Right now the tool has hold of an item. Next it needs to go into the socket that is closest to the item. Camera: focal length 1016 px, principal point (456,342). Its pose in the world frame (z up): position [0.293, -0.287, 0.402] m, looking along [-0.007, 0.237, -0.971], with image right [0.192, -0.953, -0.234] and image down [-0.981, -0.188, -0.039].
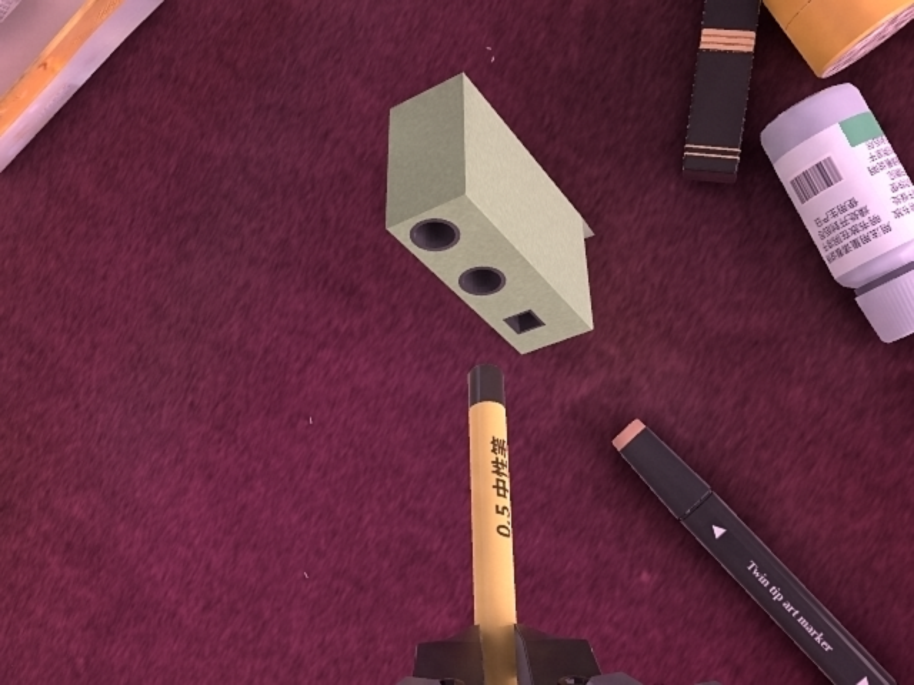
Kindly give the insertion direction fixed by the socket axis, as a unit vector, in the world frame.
[0.81, 0.30, -0.51]

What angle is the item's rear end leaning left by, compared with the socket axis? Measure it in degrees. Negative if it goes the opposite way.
-0.3

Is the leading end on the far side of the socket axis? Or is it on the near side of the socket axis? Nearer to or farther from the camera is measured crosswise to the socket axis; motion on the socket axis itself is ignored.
far side

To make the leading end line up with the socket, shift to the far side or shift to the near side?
near side

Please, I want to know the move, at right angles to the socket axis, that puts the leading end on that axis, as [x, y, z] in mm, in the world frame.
[2.2, -0.1, 3.5]

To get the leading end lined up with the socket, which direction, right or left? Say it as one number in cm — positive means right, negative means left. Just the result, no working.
-0.01

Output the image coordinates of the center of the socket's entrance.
(482,281)

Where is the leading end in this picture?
(485,371)

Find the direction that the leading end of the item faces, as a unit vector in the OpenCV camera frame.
[-0.02, -0.81, 0.58]

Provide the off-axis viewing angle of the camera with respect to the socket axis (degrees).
52.5

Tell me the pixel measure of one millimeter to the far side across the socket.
2.3

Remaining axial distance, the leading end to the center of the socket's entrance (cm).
2.65 cm

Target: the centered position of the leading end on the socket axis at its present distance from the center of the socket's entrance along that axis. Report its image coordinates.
(484,363)

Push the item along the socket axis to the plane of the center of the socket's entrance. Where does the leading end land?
(483,290)

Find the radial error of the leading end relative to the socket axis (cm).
0.41
